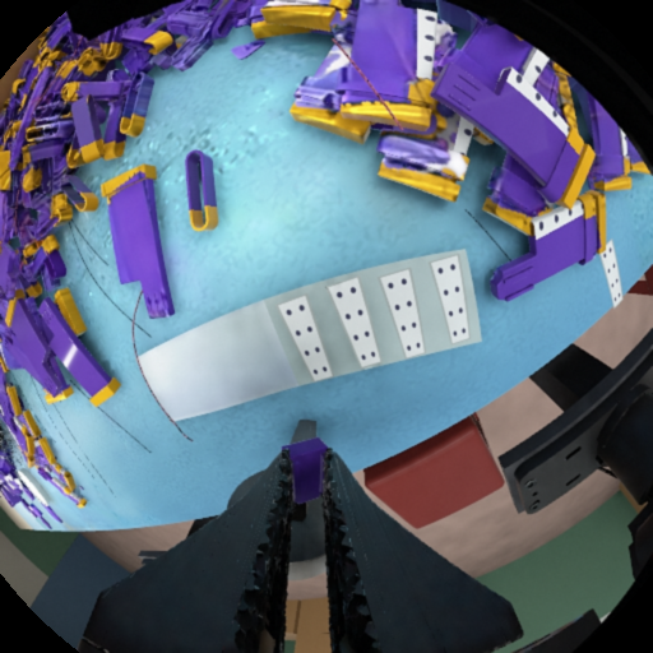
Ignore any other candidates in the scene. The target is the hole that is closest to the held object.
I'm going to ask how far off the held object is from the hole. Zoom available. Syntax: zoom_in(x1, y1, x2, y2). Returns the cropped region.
zoom_in(240, 420, 370, 550)
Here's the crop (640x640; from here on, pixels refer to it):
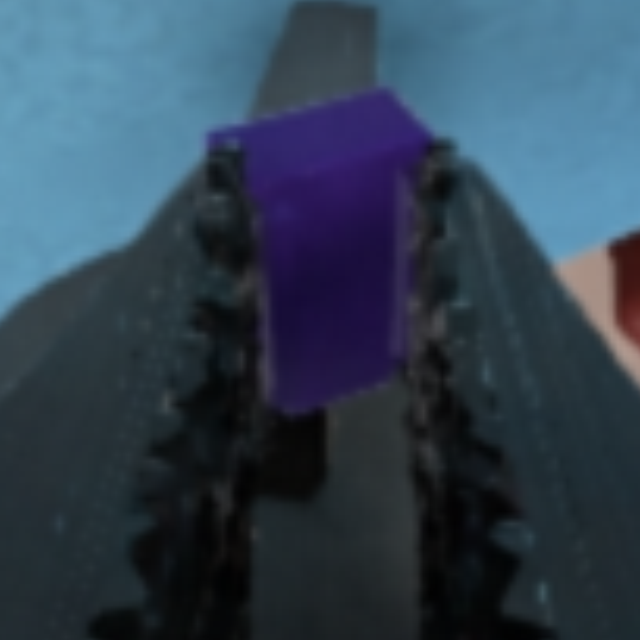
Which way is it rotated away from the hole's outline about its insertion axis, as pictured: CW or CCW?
CCW
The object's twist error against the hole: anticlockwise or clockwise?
The twist error is anticlockwise.
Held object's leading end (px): (320, 374)
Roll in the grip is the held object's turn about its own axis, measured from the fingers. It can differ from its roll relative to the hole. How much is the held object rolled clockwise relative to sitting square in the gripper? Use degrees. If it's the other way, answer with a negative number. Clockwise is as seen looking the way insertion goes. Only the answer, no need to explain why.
-27
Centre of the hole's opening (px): (240, 438)
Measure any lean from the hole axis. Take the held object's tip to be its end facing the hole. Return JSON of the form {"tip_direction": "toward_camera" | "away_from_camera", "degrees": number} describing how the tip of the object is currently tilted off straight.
{"tip_direction": "toward_camera", "degrees": 5}
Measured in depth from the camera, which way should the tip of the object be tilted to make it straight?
Away from the camera
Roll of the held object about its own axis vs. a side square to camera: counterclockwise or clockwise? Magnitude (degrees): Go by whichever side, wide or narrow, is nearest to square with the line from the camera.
Counterclockwise, 25°
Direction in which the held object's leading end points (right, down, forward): [-0.04, 0.97, 0.23]
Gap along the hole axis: 13 mm
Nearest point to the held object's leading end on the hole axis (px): (232, 348)
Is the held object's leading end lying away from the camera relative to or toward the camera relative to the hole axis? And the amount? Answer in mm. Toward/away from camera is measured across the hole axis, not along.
Toward, 3 mm
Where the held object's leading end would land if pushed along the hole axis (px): (322, 463)
